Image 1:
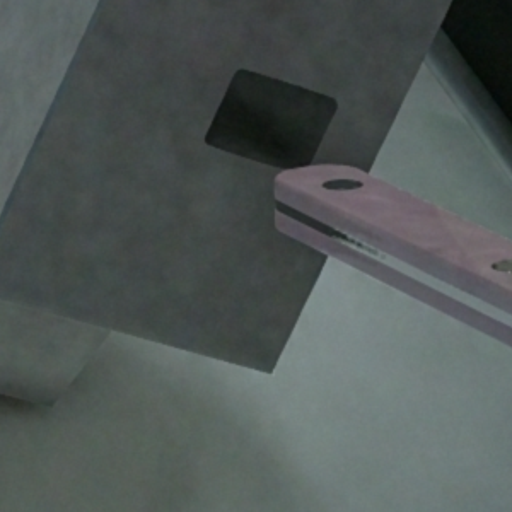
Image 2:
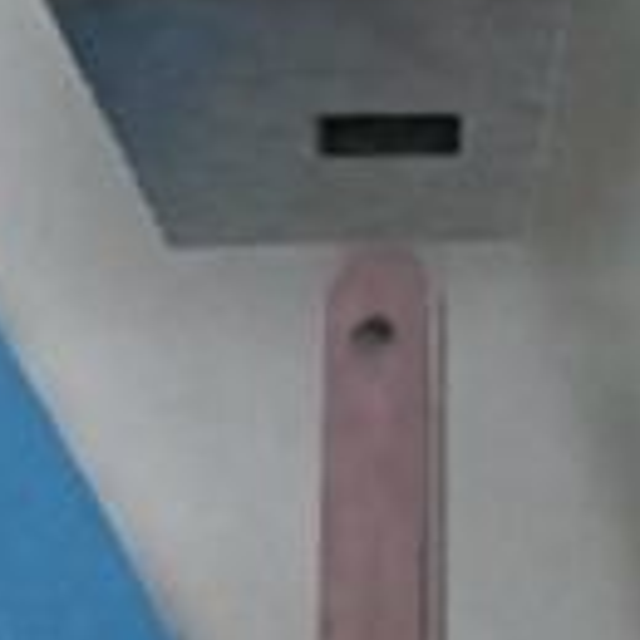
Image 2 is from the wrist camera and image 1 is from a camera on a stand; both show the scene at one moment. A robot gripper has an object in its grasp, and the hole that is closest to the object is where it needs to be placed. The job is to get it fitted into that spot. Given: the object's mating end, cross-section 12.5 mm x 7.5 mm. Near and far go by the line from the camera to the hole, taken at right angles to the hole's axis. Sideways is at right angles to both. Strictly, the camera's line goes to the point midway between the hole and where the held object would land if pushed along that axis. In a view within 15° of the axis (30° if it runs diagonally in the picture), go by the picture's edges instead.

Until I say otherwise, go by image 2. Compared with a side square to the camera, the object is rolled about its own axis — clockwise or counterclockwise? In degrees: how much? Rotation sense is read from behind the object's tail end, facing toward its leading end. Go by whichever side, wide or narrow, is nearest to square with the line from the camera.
counterclockwise, 25.3°
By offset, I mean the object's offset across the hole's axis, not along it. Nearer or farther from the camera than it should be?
farther
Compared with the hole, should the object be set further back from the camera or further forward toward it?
Further forward
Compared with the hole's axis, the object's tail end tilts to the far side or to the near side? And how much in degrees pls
near side, 12.2°
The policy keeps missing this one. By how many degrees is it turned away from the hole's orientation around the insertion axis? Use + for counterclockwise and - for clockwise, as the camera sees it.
23.2°
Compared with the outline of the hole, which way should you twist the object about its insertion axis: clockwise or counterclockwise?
Twist it clockwise.
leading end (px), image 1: (302, 191)
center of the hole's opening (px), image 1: (271, 121)
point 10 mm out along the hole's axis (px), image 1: (298, 151)
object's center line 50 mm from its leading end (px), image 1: (484, 281)
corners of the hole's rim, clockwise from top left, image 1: (238, 66), (341, 99), (304, 176), (201, 144)
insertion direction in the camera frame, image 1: [-0.40, -0.39, 0.83]
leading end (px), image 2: (386, 266)
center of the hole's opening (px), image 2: (387, 135)
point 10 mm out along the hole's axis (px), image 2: (387, 210)
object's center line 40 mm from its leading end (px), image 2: (384, 576)
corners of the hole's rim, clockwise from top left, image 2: (309, 115), (462, 112), (461, 156), (317, 158)
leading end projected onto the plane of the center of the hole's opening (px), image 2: (387, 148)
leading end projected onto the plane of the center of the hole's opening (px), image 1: (259, 144)
